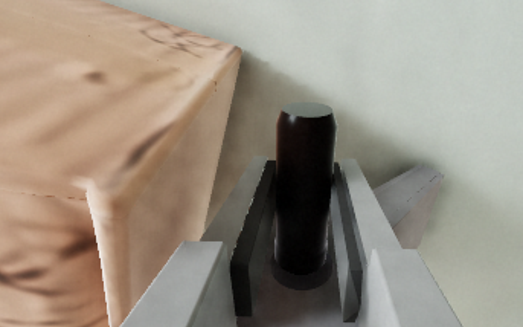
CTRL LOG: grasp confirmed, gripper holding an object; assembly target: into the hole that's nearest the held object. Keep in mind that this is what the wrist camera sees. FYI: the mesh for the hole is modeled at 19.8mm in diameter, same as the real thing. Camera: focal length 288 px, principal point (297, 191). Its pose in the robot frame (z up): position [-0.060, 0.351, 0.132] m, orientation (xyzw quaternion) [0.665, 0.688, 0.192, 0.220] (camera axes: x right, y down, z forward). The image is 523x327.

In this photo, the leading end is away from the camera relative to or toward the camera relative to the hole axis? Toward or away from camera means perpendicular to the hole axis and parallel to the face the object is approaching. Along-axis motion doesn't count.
away
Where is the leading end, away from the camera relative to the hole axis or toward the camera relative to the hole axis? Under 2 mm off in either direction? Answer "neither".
away
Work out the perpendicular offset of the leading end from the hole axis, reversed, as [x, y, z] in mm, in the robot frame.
[0.0, 0.4, 3.2]
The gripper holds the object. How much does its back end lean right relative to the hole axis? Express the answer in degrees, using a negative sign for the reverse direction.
0
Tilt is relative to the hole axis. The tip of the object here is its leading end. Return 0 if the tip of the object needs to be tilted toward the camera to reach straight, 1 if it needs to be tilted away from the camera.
1
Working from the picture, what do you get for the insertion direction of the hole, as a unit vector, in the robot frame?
[1.00, 0.00, 0.00]
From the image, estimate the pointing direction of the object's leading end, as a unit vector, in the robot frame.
[1.00, -0.01, 0.03]
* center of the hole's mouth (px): (301, 263)
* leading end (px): (300, 255)
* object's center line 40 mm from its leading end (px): (305, 137)
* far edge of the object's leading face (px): (301, 237)
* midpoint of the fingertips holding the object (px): (303, 179)
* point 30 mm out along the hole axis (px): (304, 182)
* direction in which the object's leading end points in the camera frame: [-0.03, 0.84, 0.53]
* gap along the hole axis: 0.4 mm
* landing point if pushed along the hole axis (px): (300, 255)
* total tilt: 2°
